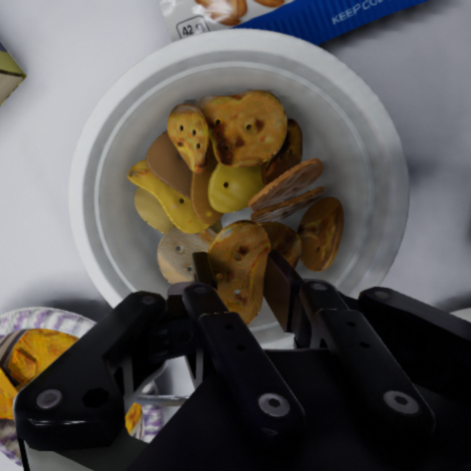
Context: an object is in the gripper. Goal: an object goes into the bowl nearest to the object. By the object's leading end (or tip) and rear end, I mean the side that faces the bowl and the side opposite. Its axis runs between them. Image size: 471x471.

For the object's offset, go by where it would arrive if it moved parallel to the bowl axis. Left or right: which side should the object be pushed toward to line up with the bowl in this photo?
left
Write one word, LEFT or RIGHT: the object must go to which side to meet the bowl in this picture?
LEFT
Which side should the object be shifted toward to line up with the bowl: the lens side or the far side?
the lens side
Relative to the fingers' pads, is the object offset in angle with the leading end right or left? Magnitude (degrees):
right, 6°
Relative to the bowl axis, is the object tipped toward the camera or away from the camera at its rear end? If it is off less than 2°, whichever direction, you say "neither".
away
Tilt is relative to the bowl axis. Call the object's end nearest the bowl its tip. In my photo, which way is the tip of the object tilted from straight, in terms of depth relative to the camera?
Toward the camera
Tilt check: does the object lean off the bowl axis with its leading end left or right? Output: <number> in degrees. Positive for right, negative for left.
-7
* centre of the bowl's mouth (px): [222, 216]
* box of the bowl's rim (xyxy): [81, 50, 389, 348]
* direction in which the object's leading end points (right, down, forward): [0.09, -0.37, 0.93]
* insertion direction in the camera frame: [0.19, -0.28, 0.94]
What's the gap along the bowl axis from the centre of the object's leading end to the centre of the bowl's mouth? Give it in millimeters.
Hard to tell when looking along the axis: probably 0 to 16 mm. A side view would settle it.
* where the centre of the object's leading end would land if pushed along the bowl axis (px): [233, 272]
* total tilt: 8°
